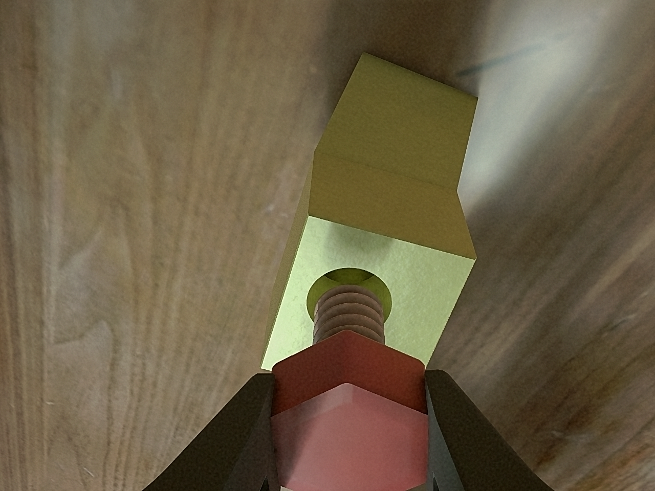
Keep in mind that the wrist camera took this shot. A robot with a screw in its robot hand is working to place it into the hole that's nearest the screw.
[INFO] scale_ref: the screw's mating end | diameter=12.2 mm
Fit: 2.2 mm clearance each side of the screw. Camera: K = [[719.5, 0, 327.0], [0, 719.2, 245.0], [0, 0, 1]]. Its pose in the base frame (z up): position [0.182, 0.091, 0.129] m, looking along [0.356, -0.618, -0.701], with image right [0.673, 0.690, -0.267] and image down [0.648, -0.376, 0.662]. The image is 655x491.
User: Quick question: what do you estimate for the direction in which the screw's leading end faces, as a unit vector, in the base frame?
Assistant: [-0.02, -0.32, -0.95]
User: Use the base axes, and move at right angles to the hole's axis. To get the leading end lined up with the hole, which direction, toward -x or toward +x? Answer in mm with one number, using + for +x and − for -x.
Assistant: 4.2
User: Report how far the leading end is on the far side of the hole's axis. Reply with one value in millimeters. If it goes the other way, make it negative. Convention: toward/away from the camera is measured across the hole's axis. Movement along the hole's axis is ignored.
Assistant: -5.5
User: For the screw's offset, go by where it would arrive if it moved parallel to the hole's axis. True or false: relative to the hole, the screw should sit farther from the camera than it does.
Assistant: True
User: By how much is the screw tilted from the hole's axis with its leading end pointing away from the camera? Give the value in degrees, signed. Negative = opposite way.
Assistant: -1
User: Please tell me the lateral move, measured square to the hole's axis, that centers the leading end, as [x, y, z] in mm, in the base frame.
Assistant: [4.2, -3.4, 1.2]
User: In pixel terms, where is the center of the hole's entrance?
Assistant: [349, 303]
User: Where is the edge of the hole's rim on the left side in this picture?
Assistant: [306, 304]
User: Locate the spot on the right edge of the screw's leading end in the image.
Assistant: [382, 309]
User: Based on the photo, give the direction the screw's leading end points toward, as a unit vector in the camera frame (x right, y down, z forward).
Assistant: [0.02, -0.52, 0.85]
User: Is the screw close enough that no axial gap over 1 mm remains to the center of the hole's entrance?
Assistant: No
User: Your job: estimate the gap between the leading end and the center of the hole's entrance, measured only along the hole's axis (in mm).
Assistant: 9.8 mm
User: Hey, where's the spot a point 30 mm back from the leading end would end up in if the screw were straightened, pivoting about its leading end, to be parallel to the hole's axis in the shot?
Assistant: [349, 431]
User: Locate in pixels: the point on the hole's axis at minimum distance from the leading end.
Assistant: [349, 334]
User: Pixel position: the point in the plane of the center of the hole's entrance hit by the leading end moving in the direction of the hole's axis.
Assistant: [348, 279]
